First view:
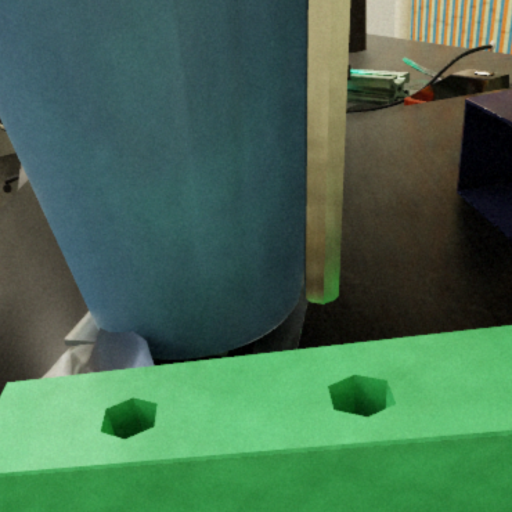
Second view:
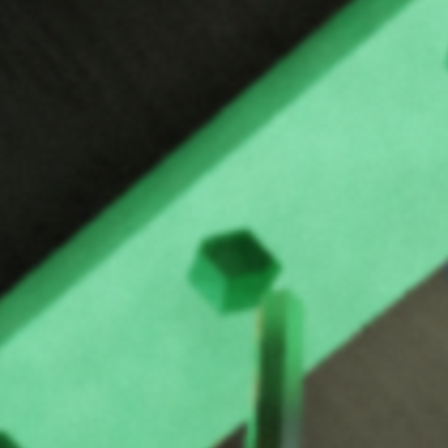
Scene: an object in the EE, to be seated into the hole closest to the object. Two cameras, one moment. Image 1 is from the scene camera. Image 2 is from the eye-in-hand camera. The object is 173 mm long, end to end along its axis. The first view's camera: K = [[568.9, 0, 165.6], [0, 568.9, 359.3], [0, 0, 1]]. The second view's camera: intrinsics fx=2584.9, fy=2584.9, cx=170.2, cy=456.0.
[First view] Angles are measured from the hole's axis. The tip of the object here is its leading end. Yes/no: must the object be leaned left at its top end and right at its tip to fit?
yes
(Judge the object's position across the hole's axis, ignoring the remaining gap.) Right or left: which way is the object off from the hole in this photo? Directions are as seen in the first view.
It's off to the left.
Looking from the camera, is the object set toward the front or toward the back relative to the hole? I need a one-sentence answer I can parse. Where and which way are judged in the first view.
It is set toward the back.
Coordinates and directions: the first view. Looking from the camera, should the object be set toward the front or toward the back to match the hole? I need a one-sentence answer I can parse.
It should be set toward the front.
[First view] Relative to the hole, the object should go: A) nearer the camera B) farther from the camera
A
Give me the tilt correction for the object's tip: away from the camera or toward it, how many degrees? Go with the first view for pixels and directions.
Away from the camera, 3.0°
